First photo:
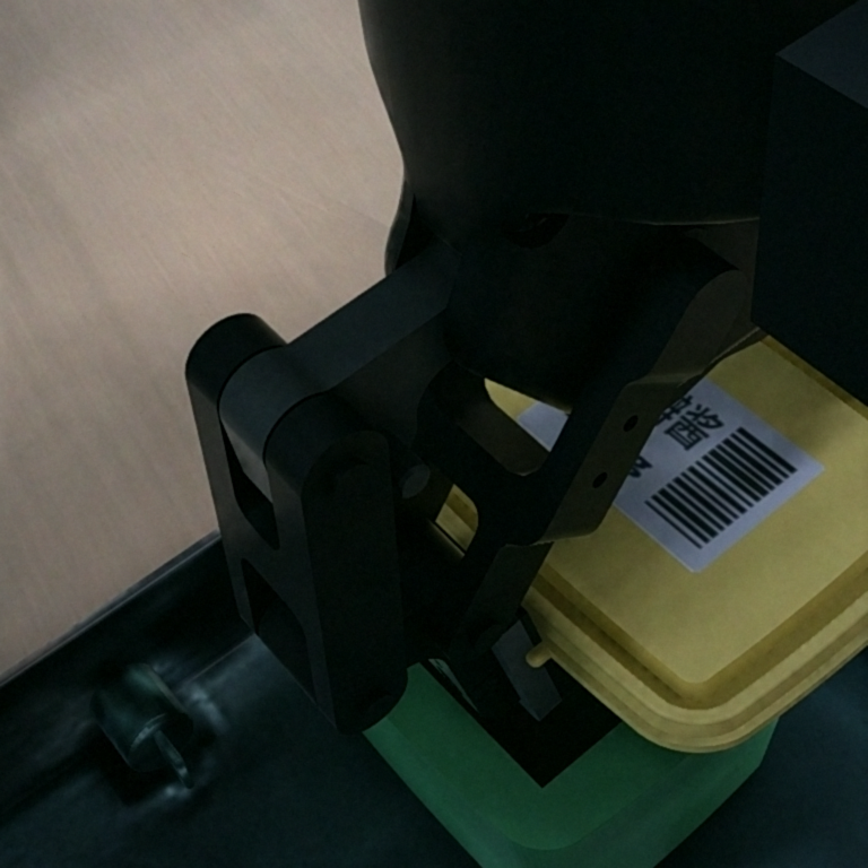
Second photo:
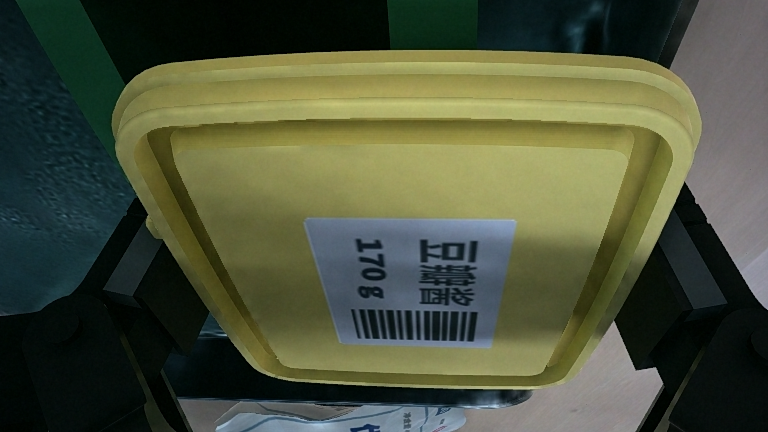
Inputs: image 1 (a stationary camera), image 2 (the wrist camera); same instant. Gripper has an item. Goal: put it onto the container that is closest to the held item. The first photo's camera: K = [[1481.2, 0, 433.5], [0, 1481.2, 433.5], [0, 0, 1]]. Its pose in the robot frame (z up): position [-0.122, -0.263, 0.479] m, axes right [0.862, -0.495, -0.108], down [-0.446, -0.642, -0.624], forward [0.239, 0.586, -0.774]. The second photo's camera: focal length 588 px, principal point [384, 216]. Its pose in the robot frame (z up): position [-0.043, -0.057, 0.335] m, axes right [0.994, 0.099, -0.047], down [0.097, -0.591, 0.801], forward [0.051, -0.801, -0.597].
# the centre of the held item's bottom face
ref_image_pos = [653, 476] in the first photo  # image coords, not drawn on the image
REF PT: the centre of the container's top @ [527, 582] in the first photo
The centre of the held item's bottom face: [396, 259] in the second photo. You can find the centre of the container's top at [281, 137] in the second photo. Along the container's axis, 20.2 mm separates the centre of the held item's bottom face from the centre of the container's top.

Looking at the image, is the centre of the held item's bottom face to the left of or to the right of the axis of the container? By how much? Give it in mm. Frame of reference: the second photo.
Right, 23 mm

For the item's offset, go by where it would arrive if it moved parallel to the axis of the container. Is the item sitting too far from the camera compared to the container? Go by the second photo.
Yes

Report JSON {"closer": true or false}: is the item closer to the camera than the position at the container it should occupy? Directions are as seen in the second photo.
{"closer": false}

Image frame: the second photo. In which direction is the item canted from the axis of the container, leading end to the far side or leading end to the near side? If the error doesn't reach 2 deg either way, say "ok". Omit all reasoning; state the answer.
ok

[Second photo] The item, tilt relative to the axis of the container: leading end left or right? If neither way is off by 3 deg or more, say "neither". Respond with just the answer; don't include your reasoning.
neither

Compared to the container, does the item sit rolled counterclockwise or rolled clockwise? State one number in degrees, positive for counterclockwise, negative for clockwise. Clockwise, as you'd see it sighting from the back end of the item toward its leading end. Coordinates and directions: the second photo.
1

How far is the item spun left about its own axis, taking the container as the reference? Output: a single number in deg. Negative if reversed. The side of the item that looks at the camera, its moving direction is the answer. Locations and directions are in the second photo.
1
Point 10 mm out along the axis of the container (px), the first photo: [523, 550]
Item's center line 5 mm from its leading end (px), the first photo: [653, 458]
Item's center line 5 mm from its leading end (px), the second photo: [395, 285]
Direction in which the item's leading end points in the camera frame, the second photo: [0.06, -0.81, 0.59]
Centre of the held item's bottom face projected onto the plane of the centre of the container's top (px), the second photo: [400, 170]
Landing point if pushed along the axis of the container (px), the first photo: [652, 545]

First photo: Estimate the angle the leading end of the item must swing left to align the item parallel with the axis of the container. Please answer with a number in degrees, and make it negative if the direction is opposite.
0

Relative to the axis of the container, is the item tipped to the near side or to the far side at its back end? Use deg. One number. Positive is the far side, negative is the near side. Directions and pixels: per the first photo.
-1

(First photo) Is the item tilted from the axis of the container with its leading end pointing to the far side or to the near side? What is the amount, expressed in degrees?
Far side, 1 deg
